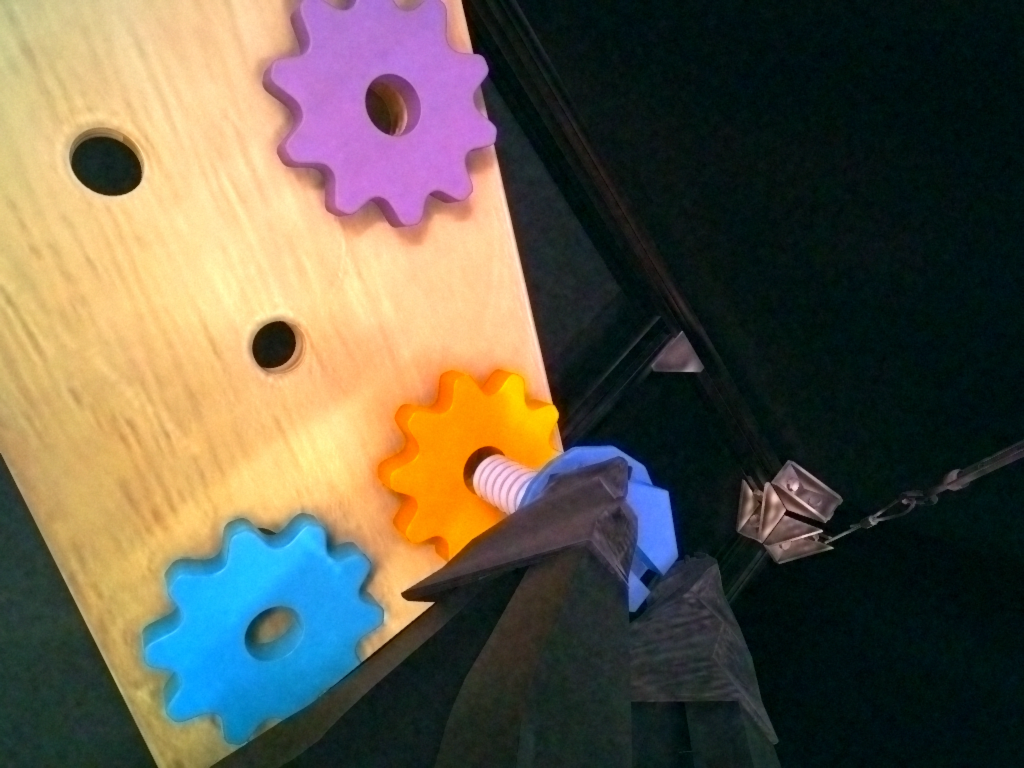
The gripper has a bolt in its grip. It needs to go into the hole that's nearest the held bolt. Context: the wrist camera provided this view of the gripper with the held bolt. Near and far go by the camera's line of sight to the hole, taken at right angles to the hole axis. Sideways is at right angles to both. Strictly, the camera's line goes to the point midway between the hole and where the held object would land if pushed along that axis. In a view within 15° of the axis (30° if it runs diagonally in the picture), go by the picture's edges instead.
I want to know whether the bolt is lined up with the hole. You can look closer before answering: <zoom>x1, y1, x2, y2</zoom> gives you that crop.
<zoom>410, 400, 560, 550</zoom>
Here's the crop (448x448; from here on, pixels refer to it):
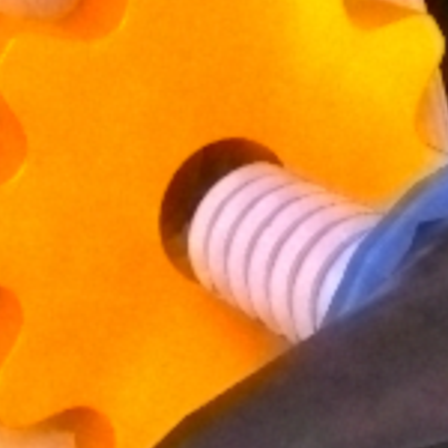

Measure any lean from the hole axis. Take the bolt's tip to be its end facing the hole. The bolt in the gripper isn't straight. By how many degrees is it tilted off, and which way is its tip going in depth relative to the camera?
5°, tip away from the camera

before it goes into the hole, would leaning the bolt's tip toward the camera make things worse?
no

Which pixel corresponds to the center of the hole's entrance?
[228, 212]

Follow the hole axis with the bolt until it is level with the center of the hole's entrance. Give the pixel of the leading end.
[226, 211]

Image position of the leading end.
[245, 221]

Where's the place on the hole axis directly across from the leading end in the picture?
[247, 222]

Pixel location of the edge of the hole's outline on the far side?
[283, 242]

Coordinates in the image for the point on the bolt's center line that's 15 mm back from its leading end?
[322, 262]

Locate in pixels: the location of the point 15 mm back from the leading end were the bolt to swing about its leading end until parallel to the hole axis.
[334, 269]
